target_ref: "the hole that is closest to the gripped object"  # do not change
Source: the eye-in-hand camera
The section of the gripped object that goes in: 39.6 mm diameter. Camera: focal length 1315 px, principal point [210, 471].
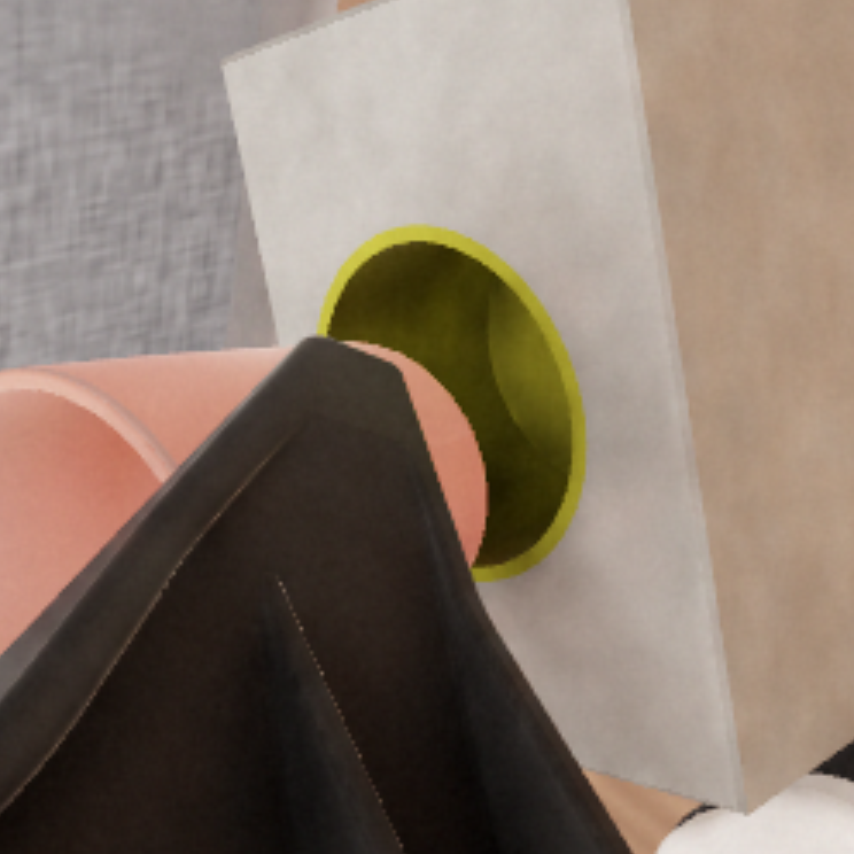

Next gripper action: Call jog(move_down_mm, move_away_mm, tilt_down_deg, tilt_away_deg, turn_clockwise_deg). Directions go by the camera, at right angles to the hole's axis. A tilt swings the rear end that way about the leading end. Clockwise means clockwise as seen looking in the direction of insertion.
jog(-5.0, -6.9, 0, 14, 0)
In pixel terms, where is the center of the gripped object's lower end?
[374, 476]
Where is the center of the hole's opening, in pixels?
[435, 409]
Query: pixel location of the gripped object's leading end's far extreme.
[279, 510]
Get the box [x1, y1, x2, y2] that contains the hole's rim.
[324, 242, 572, 567]
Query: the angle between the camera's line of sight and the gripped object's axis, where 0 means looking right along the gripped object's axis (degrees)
38 deg
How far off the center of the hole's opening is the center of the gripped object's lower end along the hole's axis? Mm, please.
6.7 mm
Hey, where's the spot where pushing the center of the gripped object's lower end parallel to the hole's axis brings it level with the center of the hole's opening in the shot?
[414, 461]
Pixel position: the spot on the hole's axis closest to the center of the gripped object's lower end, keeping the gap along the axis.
[395, 424]
